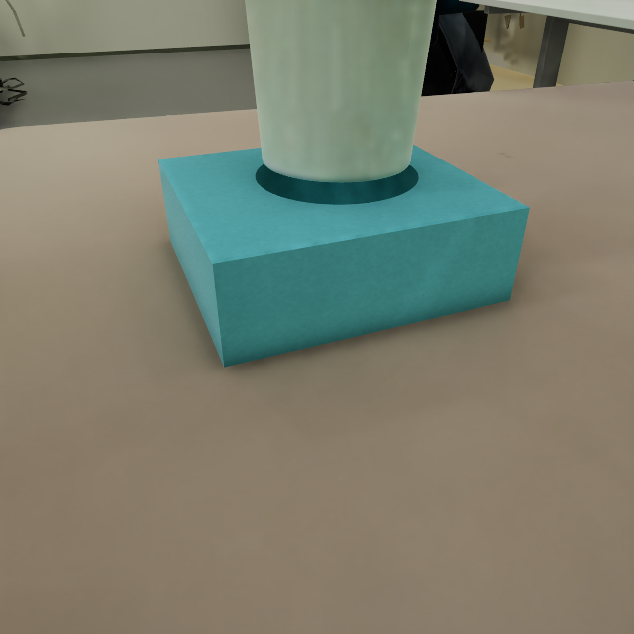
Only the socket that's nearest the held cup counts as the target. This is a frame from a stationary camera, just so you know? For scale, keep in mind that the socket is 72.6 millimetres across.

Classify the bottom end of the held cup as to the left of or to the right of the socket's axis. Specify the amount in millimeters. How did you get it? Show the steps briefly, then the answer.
Lower end at (336, 163), socket at (336, 173)
Gap along the axis ≈ 4.6 mm
Pushed straight in, it lands at (335, 173)
Its miss has a component of 0.7 px to the left
Scale that way ≈ 2.24 px/mm
Offset = 0.7 / 2.24 = 0.3 mm
So: Left, 0.3 mm
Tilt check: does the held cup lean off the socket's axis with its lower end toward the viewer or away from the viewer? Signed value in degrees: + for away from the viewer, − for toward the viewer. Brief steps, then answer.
If it were straight, the held cup would be seen about 72° from end-on
It's seen about 76° from end-on
Its top leans 76 - 72 = 4° away from the viewer, so its lower end points toward the viewer
So: -4
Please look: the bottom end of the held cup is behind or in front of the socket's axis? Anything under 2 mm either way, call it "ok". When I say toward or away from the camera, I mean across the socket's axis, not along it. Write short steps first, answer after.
Lower end at (336, 163), socket at (336, 173)
Gap along the axis ≈ 4.6 mm
Pushed straight in, it lands at (335, 173)
Its miss has a component of 0.4 px away from the viewer
Scale that way ≈ 0.75 px/mm
Offset = 0.4 / 0.75 = 0.5 mm
So: ok
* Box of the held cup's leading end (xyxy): [263, 146, 409, 184]
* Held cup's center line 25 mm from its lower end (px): (337, 103)
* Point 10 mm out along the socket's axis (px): (337, 151)
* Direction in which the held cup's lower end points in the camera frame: [-0.01, 0.87, 0.49]
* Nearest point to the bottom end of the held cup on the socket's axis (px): (336, 163)
